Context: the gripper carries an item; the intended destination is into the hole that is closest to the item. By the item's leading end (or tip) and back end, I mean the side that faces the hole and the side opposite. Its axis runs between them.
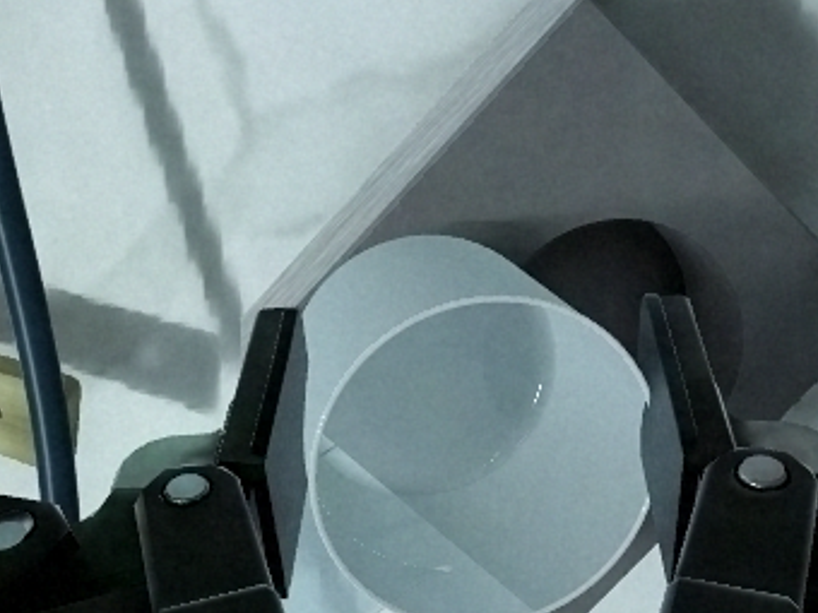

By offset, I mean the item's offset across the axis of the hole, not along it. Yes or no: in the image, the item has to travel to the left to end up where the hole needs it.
No
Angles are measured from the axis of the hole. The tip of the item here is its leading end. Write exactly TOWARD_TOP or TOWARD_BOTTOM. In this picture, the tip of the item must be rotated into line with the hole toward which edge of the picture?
TOWARD_BOTTOM
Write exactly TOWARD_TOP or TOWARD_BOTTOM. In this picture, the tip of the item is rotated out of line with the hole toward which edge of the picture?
TOWARD_TOP
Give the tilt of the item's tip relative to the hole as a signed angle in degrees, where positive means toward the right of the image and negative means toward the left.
-2.4°
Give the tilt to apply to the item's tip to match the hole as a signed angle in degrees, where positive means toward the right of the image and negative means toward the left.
+2.4°
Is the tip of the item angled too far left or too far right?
Too far left
